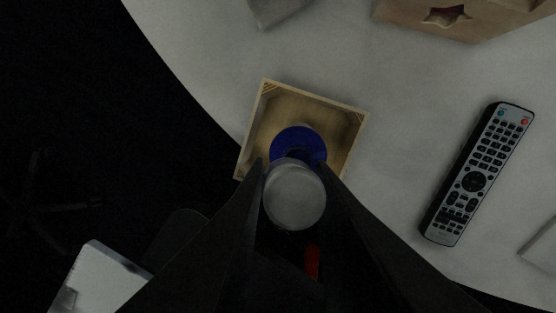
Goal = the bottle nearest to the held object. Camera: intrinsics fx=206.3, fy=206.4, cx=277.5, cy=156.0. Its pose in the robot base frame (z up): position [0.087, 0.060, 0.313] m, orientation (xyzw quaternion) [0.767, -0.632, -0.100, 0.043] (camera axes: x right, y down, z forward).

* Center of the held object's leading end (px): (286, 182)
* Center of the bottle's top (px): (297, 161)
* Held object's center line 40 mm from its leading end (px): (294, 195)
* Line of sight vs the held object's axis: 8°
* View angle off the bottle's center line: 13°
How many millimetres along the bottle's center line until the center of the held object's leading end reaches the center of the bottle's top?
Hard to tell from nearly end-on: roughly 26 to 43 mm. A side view would settle it.
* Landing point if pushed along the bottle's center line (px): (289, 166)
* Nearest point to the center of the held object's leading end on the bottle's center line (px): (296, 176)
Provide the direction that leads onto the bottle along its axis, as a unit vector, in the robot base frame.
[0.00, 0.00, -1.00]
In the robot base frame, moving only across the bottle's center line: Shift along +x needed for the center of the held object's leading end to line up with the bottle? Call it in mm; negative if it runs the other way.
5.1
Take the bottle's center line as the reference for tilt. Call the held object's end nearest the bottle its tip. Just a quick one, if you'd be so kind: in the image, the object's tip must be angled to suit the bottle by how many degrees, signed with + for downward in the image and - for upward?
-11°
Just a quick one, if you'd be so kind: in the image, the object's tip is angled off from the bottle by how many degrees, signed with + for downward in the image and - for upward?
+11°
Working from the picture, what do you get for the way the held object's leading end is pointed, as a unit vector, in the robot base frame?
[-0.22, 0.09, -0.97]
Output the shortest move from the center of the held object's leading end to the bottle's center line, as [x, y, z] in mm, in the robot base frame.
[5.1, -5.0, 0.0]
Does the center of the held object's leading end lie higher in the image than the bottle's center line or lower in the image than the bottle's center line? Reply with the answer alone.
Lower
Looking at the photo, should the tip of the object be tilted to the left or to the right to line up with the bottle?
To the right.
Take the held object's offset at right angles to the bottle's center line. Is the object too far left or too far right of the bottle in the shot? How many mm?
Left, 5.9 mm
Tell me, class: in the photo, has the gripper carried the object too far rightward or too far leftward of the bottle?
It has carried it too far leftward.
